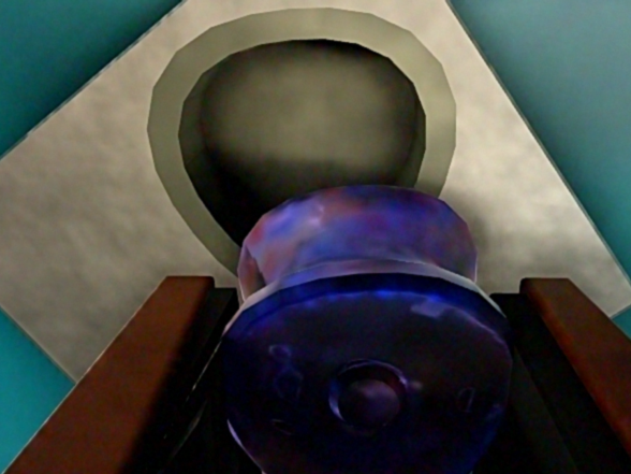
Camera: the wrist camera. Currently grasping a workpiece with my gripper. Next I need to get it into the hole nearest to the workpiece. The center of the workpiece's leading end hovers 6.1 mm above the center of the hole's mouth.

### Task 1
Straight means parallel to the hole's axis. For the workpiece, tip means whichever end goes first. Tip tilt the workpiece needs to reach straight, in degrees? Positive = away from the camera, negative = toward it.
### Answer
+4°
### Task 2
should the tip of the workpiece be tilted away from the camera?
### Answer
yes
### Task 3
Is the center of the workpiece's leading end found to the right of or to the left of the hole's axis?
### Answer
right
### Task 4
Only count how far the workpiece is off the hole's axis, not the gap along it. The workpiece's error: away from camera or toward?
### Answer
Away from the camera.
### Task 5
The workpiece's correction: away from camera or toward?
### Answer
Toward the camera.
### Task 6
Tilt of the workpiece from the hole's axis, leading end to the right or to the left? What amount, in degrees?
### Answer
left, 1°
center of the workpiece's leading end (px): [358, 284]
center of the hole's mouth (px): [304, 158]
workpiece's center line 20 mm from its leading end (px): [367, 399]
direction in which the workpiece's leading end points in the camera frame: [-0.01, -0.40, 0.91]
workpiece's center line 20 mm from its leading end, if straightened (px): [362, 384]
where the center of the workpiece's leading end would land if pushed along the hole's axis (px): [357, 263]
